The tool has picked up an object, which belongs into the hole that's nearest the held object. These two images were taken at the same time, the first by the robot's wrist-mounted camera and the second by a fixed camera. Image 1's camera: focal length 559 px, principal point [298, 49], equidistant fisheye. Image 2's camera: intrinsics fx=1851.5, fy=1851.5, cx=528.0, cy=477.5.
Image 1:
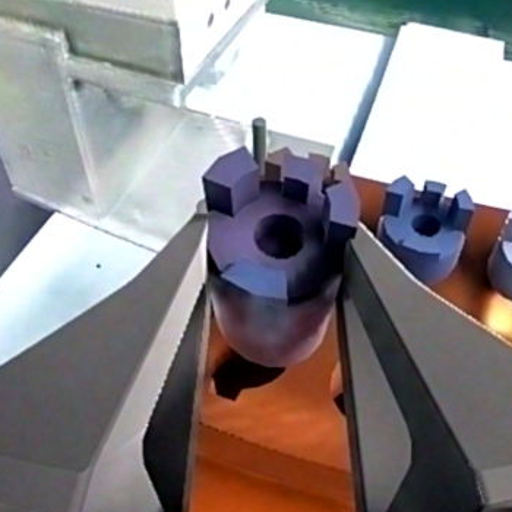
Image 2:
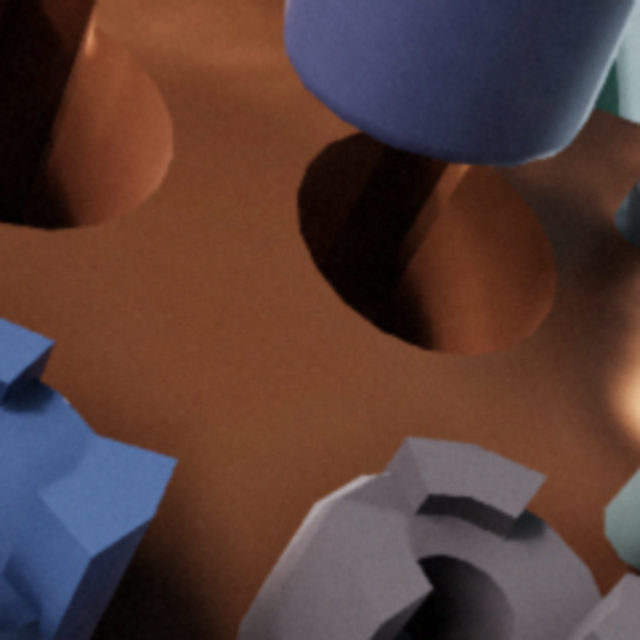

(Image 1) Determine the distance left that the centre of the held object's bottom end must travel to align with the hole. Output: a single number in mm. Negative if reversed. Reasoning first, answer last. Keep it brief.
Bottom at [272, 318], hole at [243, 351]
Gap along the axis ≈ 20.9 mm
Pushed straight in, it lands at [272, 352]
Its miss has a component of 29.4 px right
Scale that way ≈ 3.36 px/mm
Offset = 29.4 / 3.36 = 8.8 mm
Answer: +8.8
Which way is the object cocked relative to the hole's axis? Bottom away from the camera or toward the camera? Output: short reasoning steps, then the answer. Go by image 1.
Bottom at [272, 318]
50 mm back along its center line: [275, 237]
If it were straight, that would be at [272, 196]
The difference has a component of 37.7 px toward the camera
At about 3.78 px/mm, that's 37.7 / 3.78 = 10.0 mm
Its upper end leans asin(10.0 / 50) = 12° that way, so its bottom points away from the camera
Answer: away
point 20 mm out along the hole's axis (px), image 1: [240, 319]
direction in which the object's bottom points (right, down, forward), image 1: [-0.05, 0.72, 0.69]
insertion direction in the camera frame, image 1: [-0.03, 0.84, 0.53]
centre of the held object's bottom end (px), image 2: [431, 77]
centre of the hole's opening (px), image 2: [430, 223]
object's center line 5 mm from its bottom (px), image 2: [448, 32]
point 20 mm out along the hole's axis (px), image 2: [509, 92]
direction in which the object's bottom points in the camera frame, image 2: [-0.34, 0.69, 0.64]
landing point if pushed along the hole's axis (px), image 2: [353, 219]
